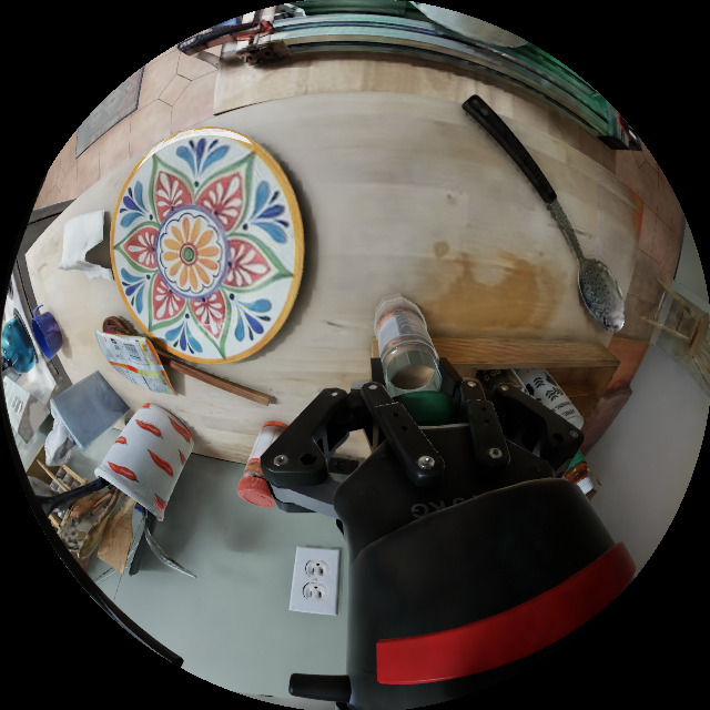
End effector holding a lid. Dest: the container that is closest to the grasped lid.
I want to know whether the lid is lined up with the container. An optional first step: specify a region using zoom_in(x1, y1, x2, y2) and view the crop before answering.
zoom_in(360, 350, 480, 470)
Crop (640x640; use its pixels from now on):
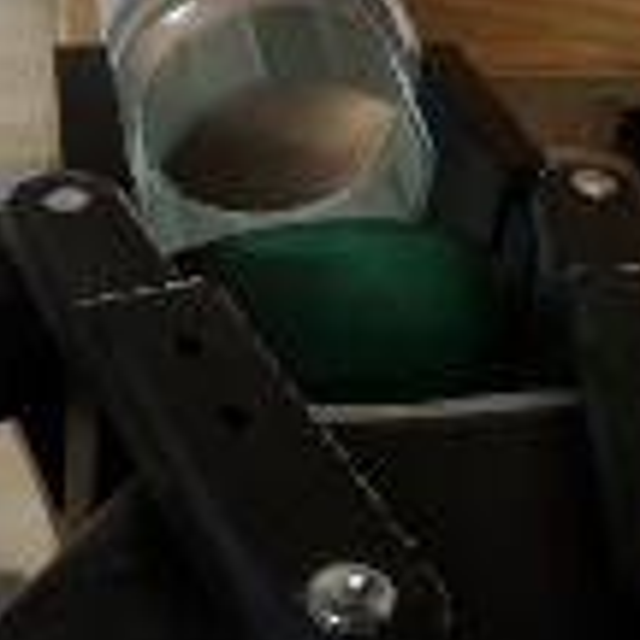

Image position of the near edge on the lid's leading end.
x=282, y=222

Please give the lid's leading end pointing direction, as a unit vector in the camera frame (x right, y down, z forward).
[0.03, -0.86, 0.52]

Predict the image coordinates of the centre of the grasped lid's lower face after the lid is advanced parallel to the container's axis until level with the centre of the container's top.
x=288, y=191

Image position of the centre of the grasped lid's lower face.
x=312, y=289

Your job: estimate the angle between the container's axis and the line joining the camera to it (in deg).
41.8°

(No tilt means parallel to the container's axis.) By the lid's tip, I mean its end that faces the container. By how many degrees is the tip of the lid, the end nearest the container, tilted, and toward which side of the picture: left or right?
7.9° to the right

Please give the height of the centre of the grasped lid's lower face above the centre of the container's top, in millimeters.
16.1 mm

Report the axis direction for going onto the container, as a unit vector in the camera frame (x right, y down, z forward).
[0.03, -0.55, 0.84]

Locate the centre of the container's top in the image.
x=290, y=191

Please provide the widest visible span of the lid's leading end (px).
373 px

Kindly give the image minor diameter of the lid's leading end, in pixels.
123 px

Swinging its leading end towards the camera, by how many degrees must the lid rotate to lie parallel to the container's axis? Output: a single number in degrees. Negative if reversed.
-24.6
